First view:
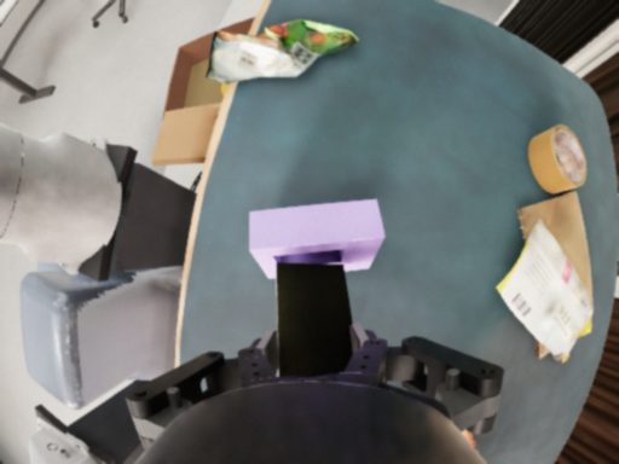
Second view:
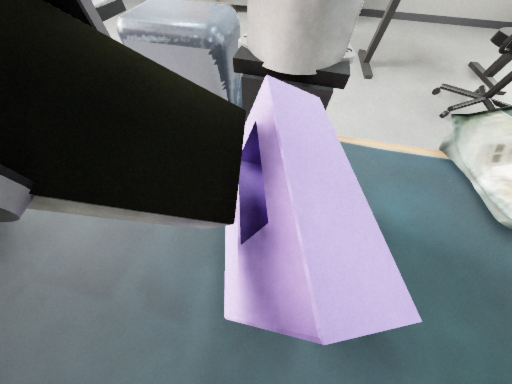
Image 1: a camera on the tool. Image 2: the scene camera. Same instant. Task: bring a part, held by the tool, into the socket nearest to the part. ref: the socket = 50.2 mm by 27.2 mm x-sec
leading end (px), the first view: (307, 271)
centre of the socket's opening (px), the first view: (309, 259)
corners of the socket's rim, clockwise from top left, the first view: (273, 256), (344, 249), (341, 261), (278, 268)
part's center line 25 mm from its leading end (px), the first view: (309, 303)
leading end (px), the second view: (227, 171)
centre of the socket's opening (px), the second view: (248, 180)
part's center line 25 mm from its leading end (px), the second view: (163, 151)
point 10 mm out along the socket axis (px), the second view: (226, 176)
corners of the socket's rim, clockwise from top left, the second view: (256, 119), (268, 222), (240, 245), (237, 158)
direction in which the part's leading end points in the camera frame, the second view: [0.83, 0.24, 0.50]
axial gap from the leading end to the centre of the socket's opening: 9.9 mm
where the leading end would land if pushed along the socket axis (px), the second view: (248, 175)
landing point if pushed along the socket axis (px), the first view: (306, 259)
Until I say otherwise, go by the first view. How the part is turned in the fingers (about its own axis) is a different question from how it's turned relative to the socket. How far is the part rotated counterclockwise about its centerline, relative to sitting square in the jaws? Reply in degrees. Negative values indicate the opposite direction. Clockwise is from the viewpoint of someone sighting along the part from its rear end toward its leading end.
-14
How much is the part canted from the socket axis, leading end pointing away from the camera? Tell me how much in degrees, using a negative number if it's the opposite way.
11
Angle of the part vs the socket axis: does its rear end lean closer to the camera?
yes
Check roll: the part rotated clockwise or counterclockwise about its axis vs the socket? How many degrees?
14° clockwise
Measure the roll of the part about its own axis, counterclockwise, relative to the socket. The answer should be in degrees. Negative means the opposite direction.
-14
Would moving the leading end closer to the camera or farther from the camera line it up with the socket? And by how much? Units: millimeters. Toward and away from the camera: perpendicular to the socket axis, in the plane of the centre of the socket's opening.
0.7 mm farther
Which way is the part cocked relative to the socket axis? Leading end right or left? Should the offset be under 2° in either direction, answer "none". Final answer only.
none
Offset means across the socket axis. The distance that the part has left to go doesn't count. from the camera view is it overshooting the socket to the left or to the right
to the left
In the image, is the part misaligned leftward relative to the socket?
Yes
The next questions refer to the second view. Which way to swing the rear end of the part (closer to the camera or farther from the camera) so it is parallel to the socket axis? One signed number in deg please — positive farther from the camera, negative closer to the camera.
8
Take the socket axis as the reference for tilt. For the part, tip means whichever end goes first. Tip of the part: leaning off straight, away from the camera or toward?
Away
